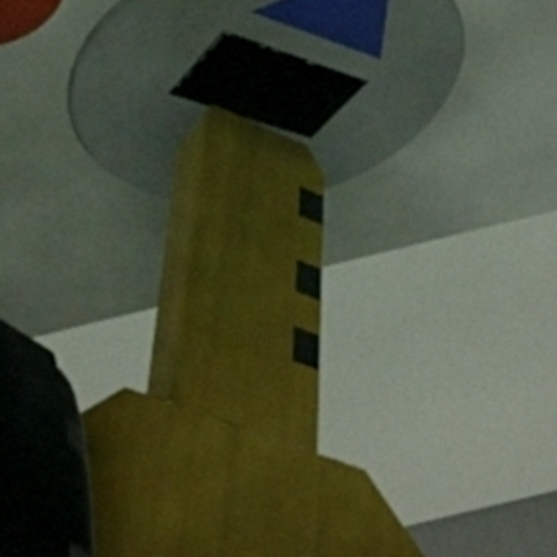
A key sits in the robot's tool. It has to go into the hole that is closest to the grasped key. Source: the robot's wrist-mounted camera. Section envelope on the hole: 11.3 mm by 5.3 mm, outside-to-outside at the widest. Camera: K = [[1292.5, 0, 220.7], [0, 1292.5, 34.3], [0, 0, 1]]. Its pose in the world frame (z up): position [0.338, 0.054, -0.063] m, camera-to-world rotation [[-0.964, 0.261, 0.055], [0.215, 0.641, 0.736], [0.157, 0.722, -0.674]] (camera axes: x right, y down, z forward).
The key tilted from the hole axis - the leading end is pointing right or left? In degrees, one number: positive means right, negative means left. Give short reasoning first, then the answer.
Leading end at (253, 130)
20 mm back along its center line: (234, 382)
If it were straight, that would be at (310, 383)
The difference has a component of 73.4 px left
At about 16.4 px/mm, that's 73.4 / 16.4 = 4.5 mm
Its rear end leans asin(4.5 / 20) = 13° that way, so its leading end points right
Final answer: +13
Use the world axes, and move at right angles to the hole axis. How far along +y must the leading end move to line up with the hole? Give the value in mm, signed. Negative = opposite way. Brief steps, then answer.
Move right ≈ 1.8 mm, along [-1.00, 0.05, 0.00]
Move to the far side ≈ 0.9 mm, along [0.05, 1.00, 0.00]
y: 1.8 × 0.05 + 0.9 × 1.0 = 1.0 mm
Final answer: +1.0
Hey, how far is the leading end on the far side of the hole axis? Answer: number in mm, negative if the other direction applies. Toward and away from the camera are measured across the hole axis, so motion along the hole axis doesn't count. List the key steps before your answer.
Leading end at (253, 130), hole at (269, 87)
Gap along the axis ≈ 4.4 mm
Pushed straight in, it lands at (243, 85)
Its miss has a component of 7.8 px to the near side
Scale that way ≈ 8.66 px/mm
Offset = 7.8 / 8.66 = 0.9 mm
Final answer: -0.9
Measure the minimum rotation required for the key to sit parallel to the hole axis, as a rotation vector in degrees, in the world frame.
[-4, -13, 0]
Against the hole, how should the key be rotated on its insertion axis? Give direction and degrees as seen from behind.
Clockwise 5°
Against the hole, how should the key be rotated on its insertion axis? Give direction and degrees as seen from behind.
Clockwise 5°
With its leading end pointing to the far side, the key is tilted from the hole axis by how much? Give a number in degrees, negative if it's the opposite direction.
+4
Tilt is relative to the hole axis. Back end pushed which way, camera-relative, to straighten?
Away from the camera.
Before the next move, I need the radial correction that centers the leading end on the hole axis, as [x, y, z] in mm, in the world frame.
[-1.8, 1.0, 0.0]
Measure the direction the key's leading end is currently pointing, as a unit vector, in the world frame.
[-0.22, 0.07, -0.97]
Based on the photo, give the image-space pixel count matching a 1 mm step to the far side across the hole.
8.6
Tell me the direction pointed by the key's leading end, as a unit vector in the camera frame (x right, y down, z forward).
[0.08, -0.71, 0.70]
